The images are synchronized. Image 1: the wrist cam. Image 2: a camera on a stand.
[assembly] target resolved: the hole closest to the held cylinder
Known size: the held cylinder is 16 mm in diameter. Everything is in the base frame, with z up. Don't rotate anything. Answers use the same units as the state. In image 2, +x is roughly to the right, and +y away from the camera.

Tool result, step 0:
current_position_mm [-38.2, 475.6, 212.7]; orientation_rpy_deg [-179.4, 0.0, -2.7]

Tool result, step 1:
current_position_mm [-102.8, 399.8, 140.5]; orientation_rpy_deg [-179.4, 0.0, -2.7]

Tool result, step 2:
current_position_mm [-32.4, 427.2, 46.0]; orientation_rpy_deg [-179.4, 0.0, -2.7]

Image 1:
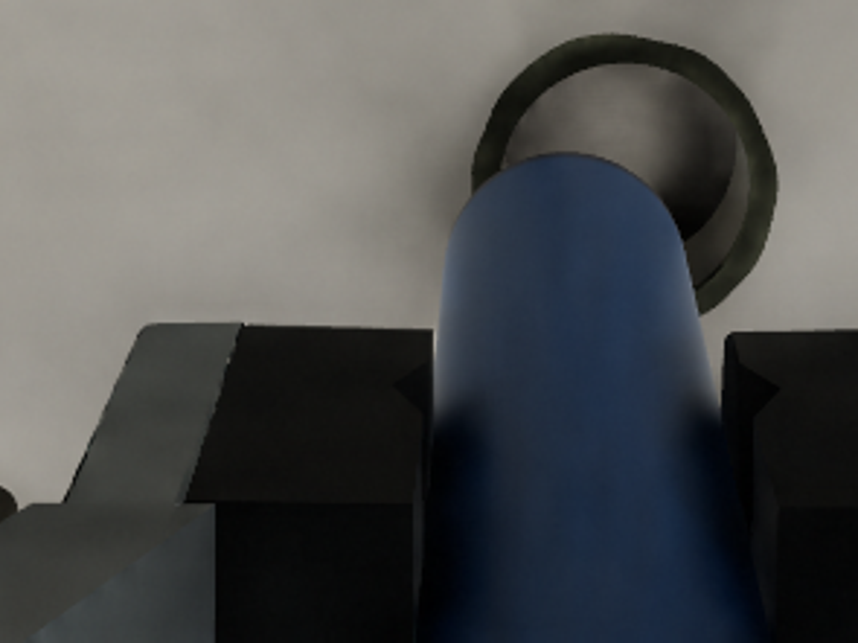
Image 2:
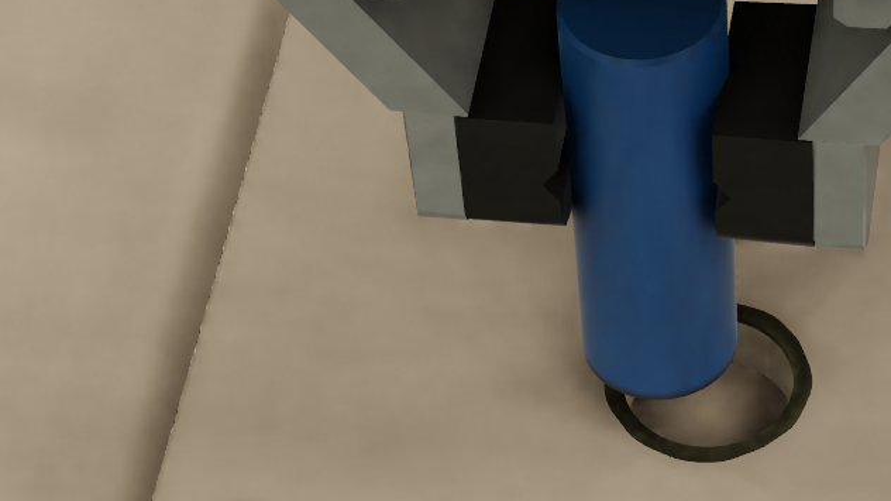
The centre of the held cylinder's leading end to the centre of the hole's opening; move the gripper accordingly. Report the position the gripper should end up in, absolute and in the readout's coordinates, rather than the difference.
[-27.8, 429.1, 38.1]
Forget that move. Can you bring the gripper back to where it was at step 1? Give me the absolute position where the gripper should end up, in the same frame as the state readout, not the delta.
[-102.8, 399.8, 140.5]
